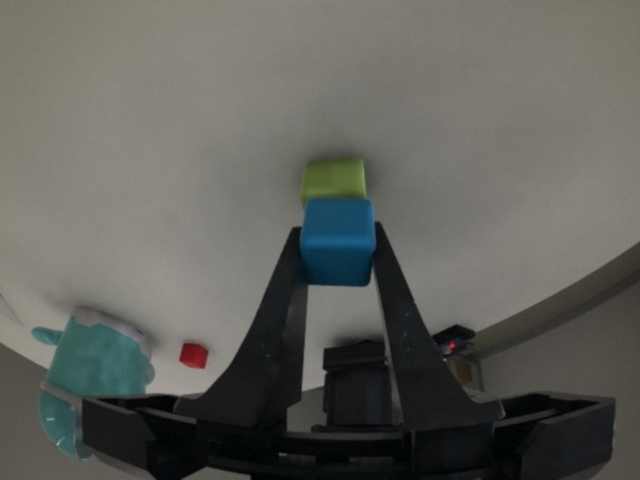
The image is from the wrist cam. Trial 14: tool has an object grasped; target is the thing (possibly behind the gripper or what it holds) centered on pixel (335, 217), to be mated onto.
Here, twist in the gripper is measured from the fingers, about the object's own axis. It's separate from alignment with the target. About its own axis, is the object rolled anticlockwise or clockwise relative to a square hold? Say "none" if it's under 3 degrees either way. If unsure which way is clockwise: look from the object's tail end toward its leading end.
Clockwise
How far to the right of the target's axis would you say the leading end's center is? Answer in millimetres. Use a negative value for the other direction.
+2
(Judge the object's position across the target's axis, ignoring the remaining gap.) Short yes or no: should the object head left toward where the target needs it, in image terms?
Yes
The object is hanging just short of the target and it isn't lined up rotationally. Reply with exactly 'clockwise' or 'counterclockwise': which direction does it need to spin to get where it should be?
counterclockwise
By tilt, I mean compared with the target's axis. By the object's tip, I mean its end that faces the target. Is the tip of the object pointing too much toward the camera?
No
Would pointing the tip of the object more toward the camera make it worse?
No
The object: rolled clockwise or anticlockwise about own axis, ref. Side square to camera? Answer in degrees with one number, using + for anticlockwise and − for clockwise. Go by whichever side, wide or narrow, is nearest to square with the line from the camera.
+1
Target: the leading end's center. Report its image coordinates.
(339, 220)
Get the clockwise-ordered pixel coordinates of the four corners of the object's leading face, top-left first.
(307, 195), (371, 197), (367, 242), (310, 240)
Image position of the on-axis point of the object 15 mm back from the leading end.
(338, 245)
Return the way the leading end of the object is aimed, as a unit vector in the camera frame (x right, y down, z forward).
[0.07, -0.70, 0.71]
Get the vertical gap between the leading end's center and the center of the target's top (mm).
1 mm
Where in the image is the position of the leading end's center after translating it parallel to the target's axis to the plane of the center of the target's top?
(339, 218)
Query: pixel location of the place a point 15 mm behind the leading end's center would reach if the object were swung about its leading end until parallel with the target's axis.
(338, 247)
